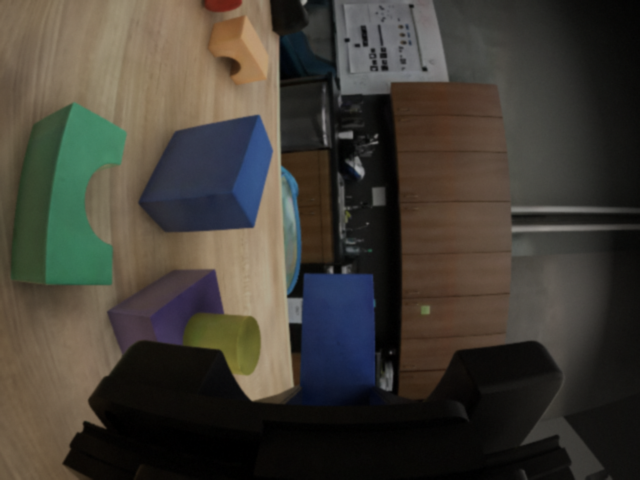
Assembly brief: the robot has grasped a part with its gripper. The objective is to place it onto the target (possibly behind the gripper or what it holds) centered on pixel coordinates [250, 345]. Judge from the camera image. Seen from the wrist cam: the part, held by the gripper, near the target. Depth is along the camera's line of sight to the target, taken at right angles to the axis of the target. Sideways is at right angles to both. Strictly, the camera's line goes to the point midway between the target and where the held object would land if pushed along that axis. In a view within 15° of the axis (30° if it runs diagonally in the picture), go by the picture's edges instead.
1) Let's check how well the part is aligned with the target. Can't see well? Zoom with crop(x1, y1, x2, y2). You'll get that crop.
crop(150, 220, 400, 470)
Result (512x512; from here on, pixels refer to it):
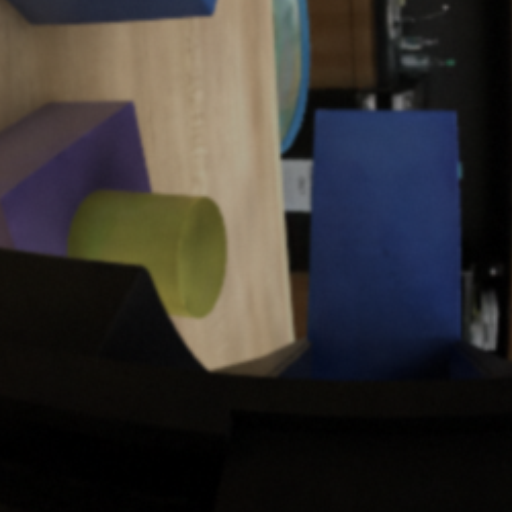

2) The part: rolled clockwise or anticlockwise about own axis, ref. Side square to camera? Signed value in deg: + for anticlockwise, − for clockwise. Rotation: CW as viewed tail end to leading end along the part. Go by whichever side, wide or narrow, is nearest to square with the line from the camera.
-2.6

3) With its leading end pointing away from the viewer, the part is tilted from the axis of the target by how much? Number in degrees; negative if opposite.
-7.9

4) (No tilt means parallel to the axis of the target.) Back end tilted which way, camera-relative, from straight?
Away from the camera.

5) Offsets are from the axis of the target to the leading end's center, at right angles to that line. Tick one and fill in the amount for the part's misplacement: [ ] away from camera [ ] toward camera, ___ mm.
Away from camera, 4.6 mm

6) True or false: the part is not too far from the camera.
False

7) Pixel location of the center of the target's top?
[205, 257]

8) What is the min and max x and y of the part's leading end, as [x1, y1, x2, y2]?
[303, 106, 334, 412]

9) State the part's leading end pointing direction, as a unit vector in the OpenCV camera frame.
[-1.00, 0.00, 0.05]

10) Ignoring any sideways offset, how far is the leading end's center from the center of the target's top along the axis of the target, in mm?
35.8 mm

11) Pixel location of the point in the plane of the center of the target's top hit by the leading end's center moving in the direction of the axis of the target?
[210, 257]

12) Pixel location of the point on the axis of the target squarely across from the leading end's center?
[318, 265]

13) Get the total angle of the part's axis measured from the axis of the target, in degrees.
7.9°
